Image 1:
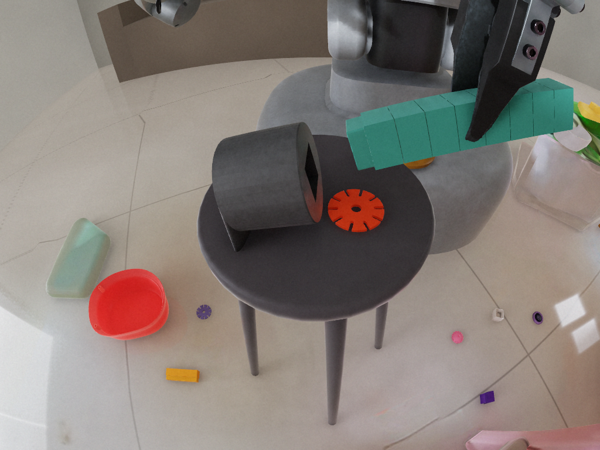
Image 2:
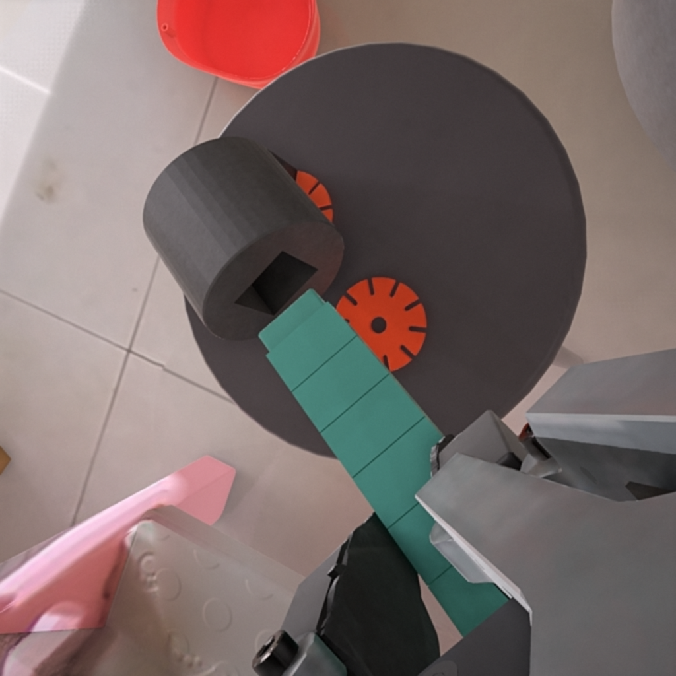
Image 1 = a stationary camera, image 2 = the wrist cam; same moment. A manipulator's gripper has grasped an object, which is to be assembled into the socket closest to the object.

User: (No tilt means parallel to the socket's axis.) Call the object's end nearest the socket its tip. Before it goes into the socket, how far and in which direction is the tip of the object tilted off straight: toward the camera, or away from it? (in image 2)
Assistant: 7° away from the camera
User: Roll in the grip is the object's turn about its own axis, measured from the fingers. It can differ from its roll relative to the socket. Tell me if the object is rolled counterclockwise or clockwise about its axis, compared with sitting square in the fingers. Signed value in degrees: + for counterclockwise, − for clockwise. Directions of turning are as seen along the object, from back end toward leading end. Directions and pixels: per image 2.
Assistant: -7
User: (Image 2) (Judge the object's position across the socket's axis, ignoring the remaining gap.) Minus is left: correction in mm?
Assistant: 1.9 mm
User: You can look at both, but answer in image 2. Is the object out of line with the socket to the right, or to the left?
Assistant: left
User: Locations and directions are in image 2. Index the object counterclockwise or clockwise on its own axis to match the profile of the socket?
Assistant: counterclockwise
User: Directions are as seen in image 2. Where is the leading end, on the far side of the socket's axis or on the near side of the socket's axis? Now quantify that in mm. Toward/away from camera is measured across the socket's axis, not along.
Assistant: 11.5 mm to the near side
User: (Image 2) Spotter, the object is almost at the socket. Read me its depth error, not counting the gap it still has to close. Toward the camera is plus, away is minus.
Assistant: +11.5 mm
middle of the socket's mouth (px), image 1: (312, 172)
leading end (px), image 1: (351, 144)
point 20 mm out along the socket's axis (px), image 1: (353, 166)
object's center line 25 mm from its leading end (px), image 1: (405, 131)
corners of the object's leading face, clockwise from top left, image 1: (345, 119), (356, 154), (358, 171), (346, 132)
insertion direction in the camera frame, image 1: [-0.96, 0.10, 0.26]
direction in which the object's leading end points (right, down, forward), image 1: [-0.93, 0.21, 0.31]
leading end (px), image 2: (299, 324)
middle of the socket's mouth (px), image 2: (277, 285)
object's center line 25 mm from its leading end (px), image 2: (349, 389)
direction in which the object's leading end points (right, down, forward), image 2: [-0.54, -0.66, 0.52]
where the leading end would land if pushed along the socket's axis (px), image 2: (259, 272)
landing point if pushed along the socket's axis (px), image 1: (306, 151)
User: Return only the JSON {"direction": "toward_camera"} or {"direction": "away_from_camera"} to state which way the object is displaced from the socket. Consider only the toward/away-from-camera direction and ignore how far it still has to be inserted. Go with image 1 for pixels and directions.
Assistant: {"direction": "toward_camera"}
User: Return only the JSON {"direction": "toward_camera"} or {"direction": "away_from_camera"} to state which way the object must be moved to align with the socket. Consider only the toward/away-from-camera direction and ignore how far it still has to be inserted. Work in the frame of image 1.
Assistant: {"direction": "away_from_camera"}
